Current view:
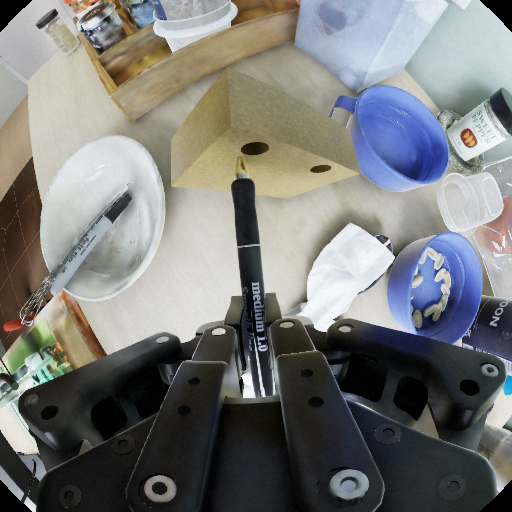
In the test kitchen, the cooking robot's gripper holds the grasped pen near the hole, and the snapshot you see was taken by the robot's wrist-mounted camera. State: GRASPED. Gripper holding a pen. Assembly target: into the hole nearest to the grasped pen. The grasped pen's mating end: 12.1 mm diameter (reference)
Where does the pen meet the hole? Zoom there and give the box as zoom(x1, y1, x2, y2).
zoom(180, 140, 290, 250)
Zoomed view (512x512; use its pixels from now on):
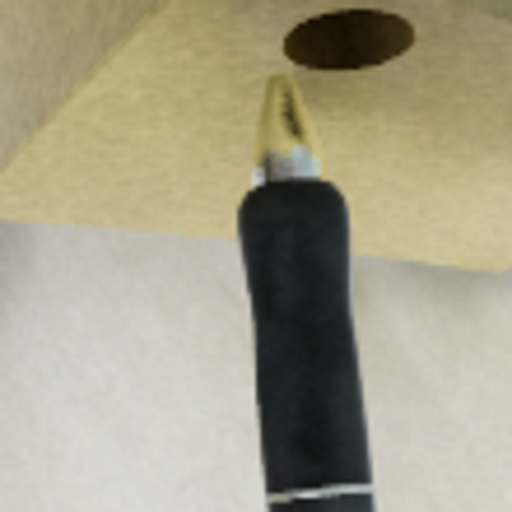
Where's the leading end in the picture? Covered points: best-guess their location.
(280,77)
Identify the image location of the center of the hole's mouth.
(348,41)
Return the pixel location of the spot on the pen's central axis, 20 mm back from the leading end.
(296,246)
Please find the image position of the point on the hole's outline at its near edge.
(347,9)
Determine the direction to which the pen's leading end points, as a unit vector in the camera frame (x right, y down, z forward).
[-0.10, -1.00, 0.01]
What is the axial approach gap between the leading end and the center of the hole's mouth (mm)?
0.2 mm
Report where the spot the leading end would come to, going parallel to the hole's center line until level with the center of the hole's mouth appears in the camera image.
(280,76)
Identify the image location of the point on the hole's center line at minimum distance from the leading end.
(349,43)
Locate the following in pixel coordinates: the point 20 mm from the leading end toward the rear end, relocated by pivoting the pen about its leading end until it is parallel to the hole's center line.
(295,245)
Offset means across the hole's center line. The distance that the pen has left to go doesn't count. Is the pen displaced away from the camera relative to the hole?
Yes
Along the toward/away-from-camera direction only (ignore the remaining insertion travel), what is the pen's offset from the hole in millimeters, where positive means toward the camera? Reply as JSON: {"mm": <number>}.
{"mm": -6.7}
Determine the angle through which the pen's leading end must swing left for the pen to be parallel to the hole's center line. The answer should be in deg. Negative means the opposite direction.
0
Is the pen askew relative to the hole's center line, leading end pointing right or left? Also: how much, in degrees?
0 deg
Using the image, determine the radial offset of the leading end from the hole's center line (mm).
10.2 mm
